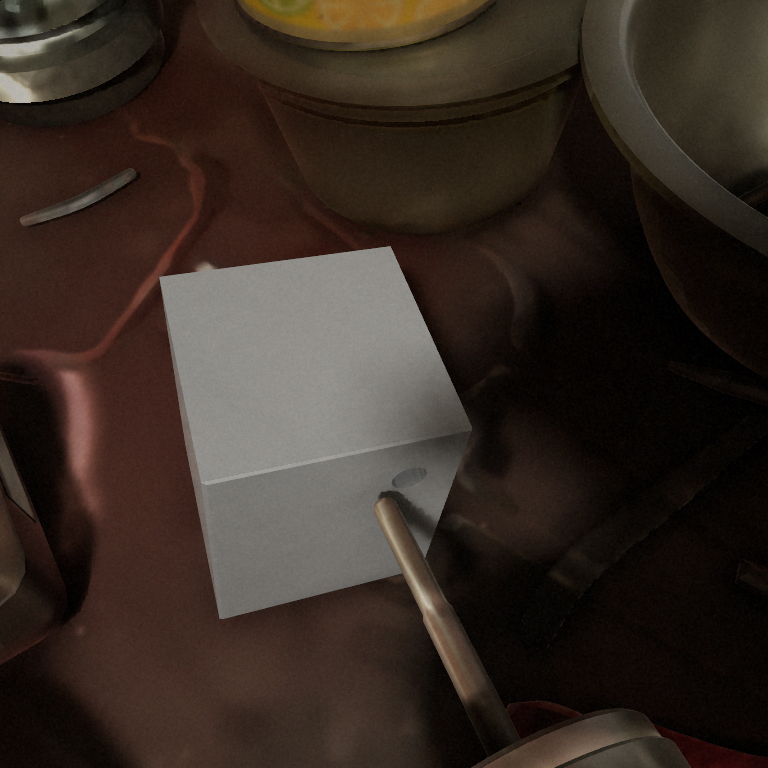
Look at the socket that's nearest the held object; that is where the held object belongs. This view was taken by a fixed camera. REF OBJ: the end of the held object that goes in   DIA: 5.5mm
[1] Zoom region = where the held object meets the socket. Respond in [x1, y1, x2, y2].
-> [250, 410, 540, 700]
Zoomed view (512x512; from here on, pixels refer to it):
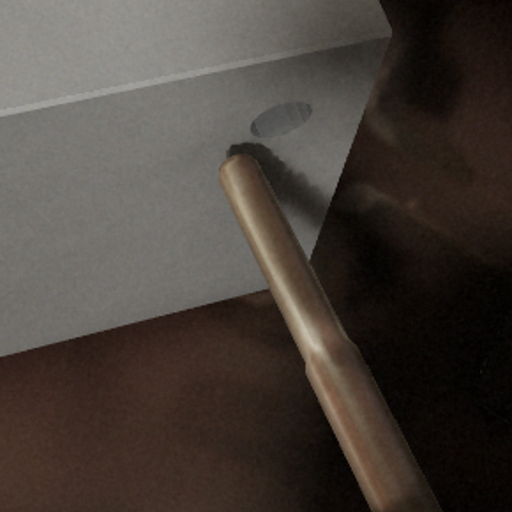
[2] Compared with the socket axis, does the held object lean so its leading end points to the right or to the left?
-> left
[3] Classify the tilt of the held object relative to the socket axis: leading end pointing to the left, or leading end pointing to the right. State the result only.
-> left
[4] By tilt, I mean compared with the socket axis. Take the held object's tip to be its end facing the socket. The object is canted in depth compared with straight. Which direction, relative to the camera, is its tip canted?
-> Away from the camera
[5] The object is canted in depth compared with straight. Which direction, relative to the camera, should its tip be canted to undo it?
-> Toward the camera
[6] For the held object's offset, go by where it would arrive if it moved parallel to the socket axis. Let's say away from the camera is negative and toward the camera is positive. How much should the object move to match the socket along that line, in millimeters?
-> -2.1 mm
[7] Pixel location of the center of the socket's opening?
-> x=281, y=119
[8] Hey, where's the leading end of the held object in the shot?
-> x=235, y=165
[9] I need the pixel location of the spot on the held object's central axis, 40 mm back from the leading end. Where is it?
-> x=403, y=503
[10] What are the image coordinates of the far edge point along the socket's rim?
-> x=285, y=133
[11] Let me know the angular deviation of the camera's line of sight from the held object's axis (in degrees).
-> 56 degrees
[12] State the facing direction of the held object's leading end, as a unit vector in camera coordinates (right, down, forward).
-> [-0.38, -0.65, 0.66]
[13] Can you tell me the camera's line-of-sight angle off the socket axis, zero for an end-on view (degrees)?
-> 64 degrees
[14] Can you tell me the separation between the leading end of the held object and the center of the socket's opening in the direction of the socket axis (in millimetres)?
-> 4.3 mm
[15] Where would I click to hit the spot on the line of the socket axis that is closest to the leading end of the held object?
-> x=293, y=152
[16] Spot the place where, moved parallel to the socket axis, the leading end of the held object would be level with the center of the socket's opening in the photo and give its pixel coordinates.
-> x=223, y=132
